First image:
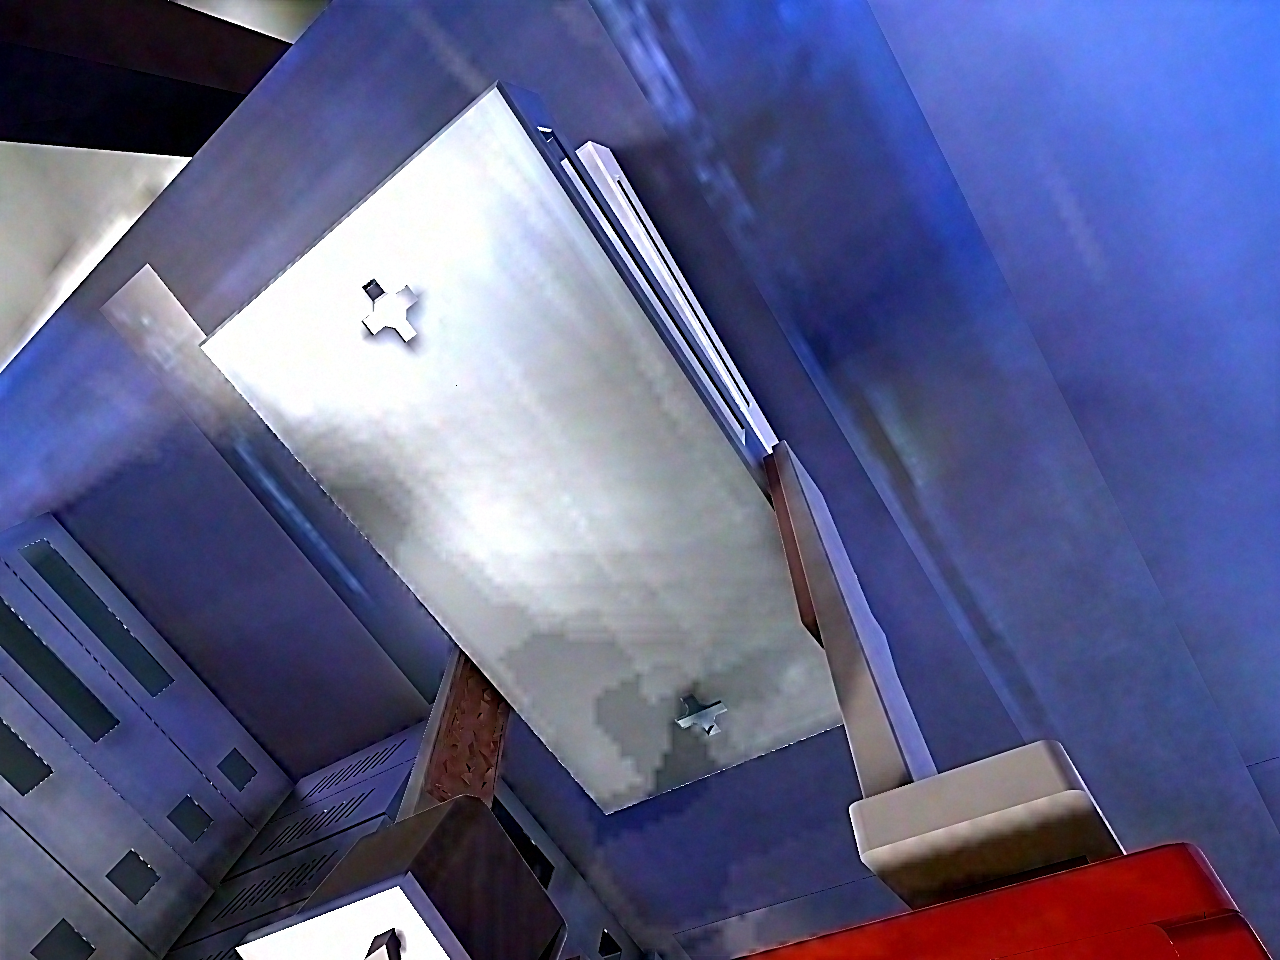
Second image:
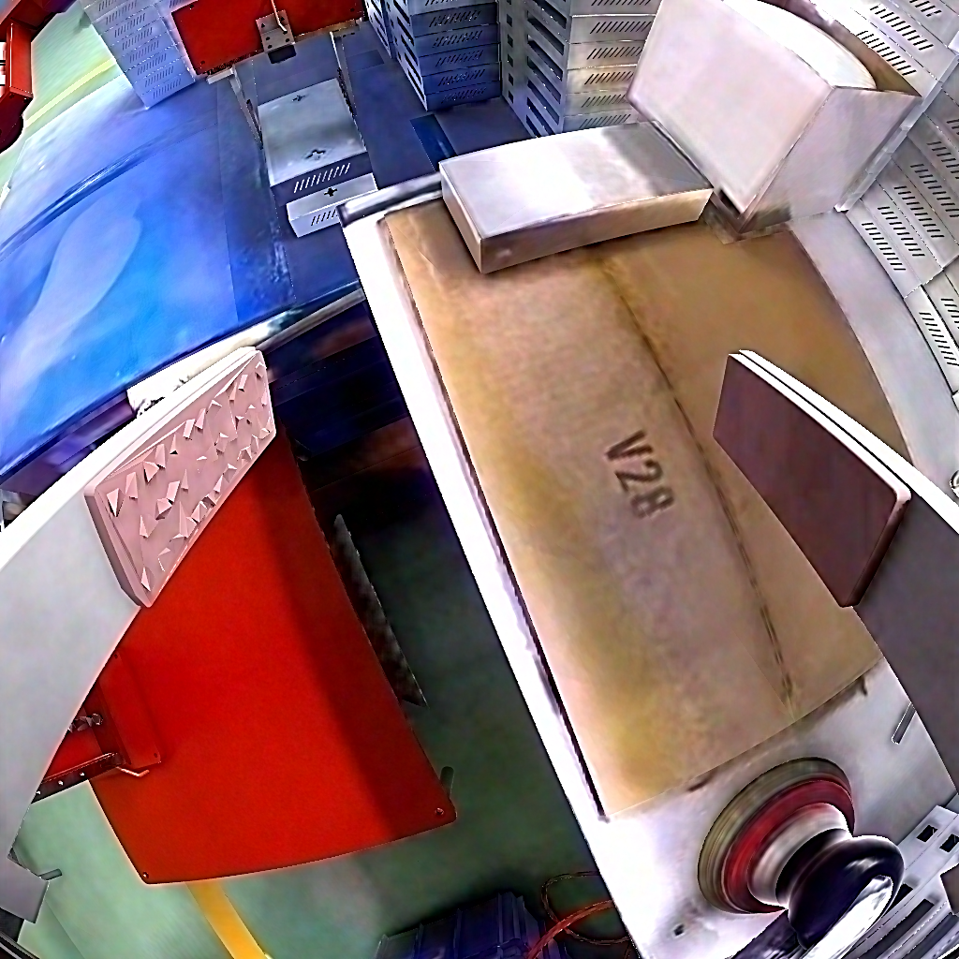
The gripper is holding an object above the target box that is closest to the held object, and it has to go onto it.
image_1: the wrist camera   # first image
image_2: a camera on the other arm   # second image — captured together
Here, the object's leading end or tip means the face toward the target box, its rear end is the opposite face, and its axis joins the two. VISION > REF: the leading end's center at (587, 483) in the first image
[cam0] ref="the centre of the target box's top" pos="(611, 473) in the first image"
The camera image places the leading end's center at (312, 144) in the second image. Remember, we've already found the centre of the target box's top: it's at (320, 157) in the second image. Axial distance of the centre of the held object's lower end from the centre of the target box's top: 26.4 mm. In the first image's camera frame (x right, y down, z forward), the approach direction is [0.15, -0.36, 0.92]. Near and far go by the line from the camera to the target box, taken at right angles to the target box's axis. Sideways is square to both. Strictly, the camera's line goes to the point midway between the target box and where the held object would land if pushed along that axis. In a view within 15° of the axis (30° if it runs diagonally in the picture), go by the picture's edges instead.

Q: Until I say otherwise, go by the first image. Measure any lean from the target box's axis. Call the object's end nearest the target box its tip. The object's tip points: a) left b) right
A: a

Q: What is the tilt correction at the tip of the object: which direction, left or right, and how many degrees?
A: Right, 2°

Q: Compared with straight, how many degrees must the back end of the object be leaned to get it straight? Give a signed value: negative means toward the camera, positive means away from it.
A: -2°

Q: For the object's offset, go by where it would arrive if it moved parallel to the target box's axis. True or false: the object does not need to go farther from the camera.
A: False

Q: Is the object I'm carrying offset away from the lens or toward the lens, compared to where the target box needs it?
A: It's offset toward the lens.

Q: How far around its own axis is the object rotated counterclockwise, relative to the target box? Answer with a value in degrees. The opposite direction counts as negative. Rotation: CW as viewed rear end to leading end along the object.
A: 2
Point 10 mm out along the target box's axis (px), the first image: (605, 485)
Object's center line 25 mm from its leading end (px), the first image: (566, 525)
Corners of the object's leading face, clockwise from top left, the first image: (270, 322), (538, 93), (884, 634), (621, 745)
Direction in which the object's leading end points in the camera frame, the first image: [0.14, -0.40, 0.90]
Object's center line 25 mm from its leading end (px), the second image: (306, 126)
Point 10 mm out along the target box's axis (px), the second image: (318, 150)
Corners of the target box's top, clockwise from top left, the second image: (274, 133), (349, 106), (378, 189), (288, 221)
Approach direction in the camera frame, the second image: [0.02, 0.19, 0.98]
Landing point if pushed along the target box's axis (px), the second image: (319, 161)
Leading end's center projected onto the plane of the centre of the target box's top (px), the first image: (606, 451)
